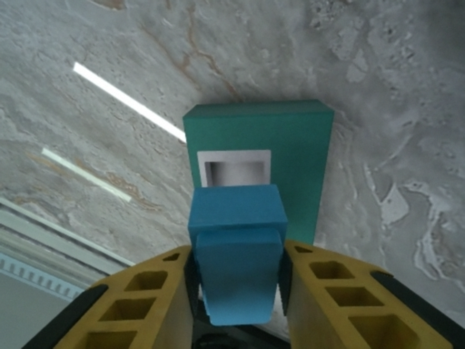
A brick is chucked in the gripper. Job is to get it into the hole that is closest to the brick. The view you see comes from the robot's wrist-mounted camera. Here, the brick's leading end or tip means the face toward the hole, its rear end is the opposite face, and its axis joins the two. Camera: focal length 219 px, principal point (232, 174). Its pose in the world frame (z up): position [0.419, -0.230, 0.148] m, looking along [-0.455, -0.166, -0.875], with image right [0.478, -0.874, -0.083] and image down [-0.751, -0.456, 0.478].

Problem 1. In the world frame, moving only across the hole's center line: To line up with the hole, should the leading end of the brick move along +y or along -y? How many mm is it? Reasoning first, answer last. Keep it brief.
Move right ≈ -1.7 mm, along [0.42, -0.91, 0.00]
Move to the far side ≈ 11.8 mm, along [-0.91, -0.42, 0.00]
y: -1.7 × -0.91 + 11.8 × -0.42 = -3.4 mm
So: 3.4 mm -y
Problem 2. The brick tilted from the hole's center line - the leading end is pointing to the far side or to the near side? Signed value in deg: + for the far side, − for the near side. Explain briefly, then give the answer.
Leading end at (236, 239)
20 mm back along its center line: (239, 281)
If it were straight, that would be at (233, 277)
The difference has a component of 3.8 px to the far side
At about 1.66 px/mm, that's 3.8 / 1.66 = 2.3 mm
Its rear end leans asin(2.3 / 20) = 7° that way, so its leading end points to the near side
So: -7
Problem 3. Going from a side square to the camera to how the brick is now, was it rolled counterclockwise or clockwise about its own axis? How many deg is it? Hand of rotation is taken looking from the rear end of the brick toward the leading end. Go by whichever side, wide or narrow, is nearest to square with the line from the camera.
1° clockwise
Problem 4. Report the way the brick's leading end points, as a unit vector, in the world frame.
[0.05, 0.16, -0.99]
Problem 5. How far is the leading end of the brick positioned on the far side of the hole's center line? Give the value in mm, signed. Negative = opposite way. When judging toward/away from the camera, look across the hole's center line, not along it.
-11.8
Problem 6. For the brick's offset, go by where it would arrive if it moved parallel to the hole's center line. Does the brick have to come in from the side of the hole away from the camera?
No
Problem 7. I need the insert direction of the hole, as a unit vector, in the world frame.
[0.00, 0.00, -1.00]
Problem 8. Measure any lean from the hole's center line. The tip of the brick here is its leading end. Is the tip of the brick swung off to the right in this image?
No.
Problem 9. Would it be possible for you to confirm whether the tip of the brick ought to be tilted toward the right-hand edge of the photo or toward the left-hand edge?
It ought to be tilted toward the right-hand edge.
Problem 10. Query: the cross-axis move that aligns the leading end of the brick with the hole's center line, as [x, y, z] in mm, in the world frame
[-11.4, -3.4, 0.0]
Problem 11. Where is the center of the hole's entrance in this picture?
(236, 208)
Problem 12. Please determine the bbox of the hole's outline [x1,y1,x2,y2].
[204, 160, 264, 246]
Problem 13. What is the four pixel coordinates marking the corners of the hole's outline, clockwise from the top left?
(204, 161), (264, 160), (263, 246), (215, 245)
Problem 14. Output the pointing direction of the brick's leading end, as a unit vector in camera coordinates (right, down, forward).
[-0.03, -0.58, 0.81]
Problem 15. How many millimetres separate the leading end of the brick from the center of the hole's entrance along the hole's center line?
38.5 mm
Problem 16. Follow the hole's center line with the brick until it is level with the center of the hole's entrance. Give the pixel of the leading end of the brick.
(240, 193)
